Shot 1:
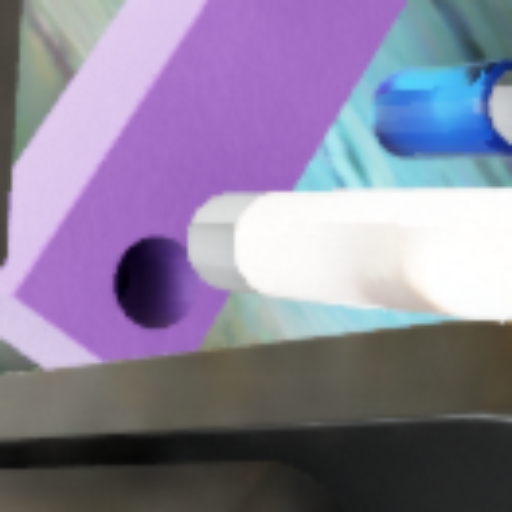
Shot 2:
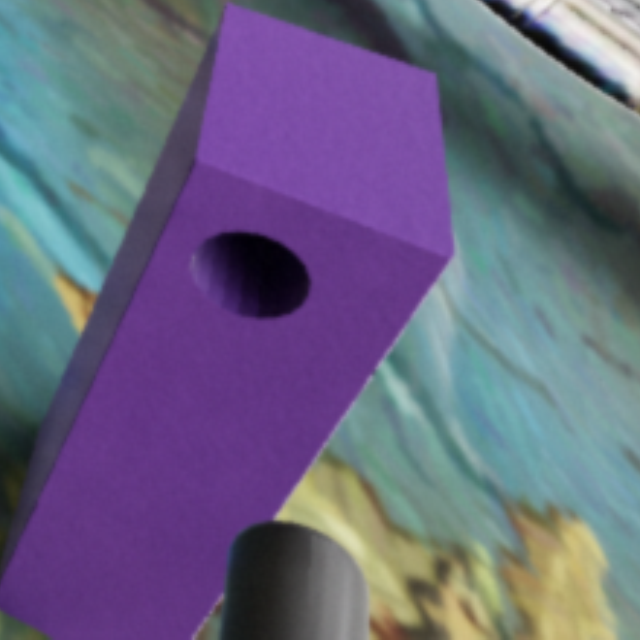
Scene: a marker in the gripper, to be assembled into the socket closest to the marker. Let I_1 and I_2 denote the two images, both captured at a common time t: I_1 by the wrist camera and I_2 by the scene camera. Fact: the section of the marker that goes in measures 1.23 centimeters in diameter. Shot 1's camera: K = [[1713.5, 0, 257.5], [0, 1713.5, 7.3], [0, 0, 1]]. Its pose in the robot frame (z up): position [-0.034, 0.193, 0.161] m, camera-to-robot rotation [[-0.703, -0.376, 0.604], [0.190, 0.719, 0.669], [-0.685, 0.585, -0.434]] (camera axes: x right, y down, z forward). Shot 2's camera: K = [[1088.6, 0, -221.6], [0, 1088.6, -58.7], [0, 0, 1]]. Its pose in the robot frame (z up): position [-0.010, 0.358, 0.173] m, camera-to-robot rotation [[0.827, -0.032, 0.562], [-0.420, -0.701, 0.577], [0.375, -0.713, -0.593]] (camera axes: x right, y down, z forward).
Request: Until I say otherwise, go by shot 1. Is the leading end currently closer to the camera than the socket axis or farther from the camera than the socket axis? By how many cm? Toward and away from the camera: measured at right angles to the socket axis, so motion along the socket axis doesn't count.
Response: Closer, 0.5 cm
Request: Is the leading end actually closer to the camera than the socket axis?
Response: Yes
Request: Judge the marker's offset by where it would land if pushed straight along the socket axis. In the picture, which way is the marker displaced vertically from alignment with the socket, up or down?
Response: Up
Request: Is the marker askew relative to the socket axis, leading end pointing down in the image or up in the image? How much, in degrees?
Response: Up, 1°
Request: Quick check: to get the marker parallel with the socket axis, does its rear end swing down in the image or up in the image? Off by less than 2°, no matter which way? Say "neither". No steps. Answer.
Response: neither
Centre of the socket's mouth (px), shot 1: (156, 282)
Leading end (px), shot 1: (224, 241)
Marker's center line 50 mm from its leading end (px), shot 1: (443, 251)
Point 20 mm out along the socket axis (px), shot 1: (218, 286)
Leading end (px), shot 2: (297, 555)
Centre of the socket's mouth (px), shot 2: (249, 275)
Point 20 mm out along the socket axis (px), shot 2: (234, 405)
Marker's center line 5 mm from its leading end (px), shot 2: (295, 603)
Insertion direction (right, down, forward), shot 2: [0.42, -0.44, 0.79]
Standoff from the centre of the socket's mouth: 3.2 cm
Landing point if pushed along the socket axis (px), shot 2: (309, 313)
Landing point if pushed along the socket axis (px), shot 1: (123, 240)
